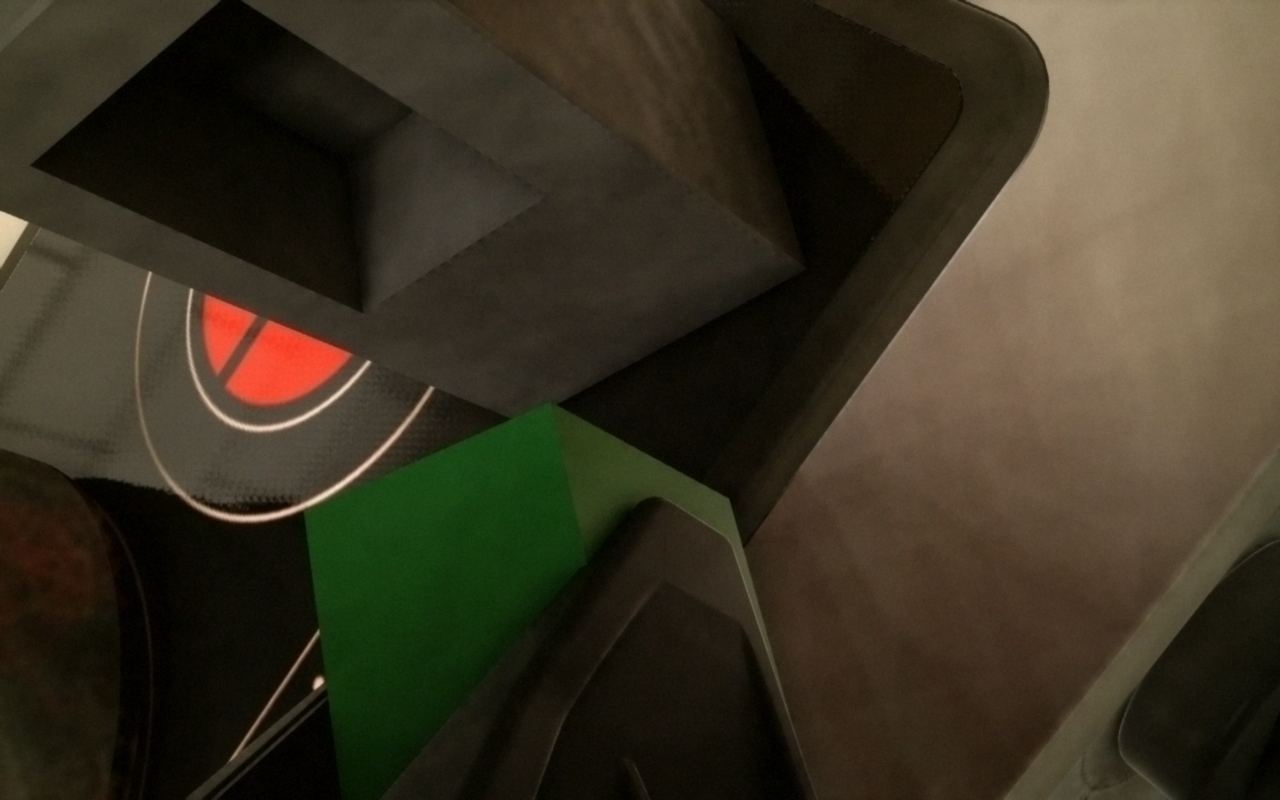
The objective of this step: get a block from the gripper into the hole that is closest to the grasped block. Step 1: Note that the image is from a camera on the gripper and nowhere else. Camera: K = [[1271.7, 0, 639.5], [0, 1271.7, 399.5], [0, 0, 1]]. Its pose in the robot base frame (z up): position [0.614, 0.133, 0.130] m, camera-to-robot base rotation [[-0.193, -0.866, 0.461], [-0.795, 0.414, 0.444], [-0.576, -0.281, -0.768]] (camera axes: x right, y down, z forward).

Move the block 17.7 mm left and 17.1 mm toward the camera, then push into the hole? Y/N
No. Tilt the block's tail end 2° left and 3° toward the camera, pivoting on its leading end. Twist it 8° counterclockwise, as seen from its tail end. Then make that move, and slide it straight in.

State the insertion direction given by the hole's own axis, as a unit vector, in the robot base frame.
[1.00, 0.00, 0.00]

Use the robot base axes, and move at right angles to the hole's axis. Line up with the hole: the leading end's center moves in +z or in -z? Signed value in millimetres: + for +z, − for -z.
+24.5

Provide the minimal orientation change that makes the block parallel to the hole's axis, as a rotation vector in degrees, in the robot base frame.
[0, 4, 0]

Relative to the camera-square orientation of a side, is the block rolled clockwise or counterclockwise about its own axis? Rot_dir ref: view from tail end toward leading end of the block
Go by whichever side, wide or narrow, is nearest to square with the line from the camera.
Counterclockwise

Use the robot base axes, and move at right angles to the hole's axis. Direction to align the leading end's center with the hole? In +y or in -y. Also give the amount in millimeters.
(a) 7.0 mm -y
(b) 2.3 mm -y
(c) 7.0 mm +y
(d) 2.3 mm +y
d

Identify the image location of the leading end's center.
(536, 504)

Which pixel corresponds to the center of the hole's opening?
(308, 181)

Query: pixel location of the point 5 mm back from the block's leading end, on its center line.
(546, 551)

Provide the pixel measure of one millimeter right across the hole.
10.7

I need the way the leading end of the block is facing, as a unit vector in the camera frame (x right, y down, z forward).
[-0.23, -0.89, 0.40]

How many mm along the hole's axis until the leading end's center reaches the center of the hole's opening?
29.4 mm

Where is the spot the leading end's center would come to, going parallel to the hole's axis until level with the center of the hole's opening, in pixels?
(495, 262)
